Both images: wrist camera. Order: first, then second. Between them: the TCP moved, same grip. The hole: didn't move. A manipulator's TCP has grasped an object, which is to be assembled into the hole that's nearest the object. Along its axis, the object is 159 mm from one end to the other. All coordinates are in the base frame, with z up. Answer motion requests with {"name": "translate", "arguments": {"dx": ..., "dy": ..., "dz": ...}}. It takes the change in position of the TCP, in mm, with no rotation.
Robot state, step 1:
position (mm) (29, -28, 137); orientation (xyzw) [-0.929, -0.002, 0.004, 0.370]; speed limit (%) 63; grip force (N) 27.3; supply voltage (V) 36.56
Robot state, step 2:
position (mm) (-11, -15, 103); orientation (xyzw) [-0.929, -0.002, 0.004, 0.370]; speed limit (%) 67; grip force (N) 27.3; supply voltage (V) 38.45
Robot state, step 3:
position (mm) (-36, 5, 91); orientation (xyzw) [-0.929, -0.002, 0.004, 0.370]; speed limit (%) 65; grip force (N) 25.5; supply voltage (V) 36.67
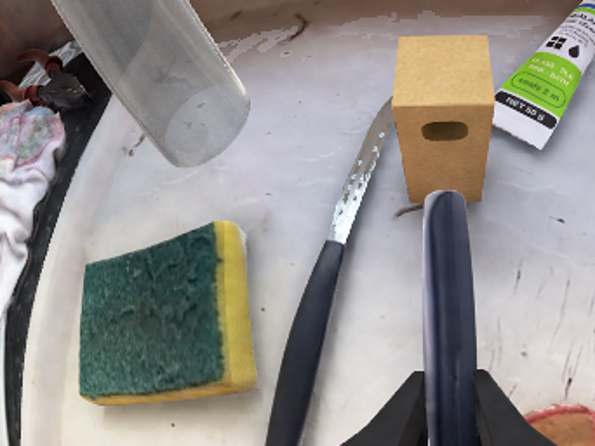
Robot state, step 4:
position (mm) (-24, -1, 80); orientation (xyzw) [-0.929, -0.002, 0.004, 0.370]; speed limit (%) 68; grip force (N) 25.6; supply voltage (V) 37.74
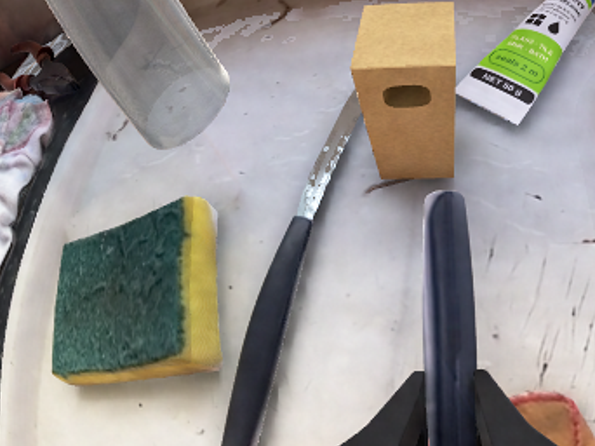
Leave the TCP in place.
{"name": "translate", "arguments": {"dx": 0, "dy": 0, "dz": 0}}

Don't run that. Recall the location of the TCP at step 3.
(-36, 5, 91)
